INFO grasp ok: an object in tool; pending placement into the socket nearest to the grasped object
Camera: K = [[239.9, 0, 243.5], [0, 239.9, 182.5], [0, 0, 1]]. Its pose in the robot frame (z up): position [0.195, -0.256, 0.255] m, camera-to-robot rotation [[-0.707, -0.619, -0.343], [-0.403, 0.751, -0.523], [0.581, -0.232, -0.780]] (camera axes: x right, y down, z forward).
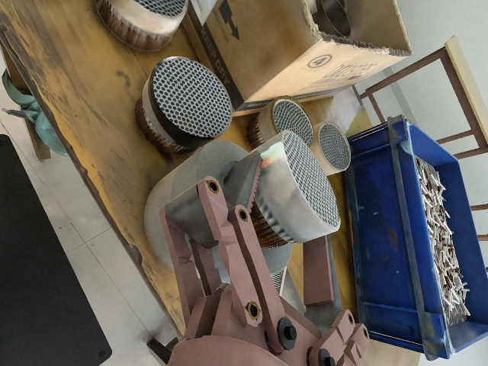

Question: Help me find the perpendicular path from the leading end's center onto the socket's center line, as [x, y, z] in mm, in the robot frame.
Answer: [0.0, -7.7, -3.2]
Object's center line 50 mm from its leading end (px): (305, 180)
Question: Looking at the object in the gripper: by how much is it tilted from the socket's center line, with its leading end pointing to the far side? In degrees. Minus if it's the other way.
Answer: 0
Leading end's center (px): (253, 206)
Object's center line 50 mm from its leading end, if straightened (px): (304, 179)
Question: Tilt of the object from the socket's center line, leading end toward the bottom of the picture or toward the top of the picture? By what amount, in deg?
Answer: Up, 1 deg
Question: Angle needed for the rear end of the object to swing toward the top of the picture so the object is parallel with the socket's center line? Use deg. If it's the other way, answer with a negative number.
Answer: 1
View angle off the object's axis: 60 deg
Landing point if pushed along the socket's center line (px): (251, 207)
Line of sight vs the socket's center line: 60 deg
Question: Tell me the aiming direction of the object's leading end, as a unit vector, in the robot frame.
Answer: [0.10, 0.37, -0.92]
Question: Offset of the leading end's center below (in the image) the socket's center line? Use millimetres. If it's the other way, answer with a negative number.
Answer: 4
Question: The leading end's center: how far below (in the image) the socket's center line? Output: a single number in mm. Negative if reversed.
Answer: 4
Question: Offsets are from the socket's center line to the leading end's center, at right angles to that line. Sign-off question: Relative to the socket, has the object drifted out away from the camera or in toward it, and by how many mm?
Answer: In toward the camera, 7 mm
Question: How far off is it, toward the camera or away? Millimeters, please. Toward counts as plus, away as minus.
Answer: +7 mm
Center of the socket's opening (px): (252, 200)
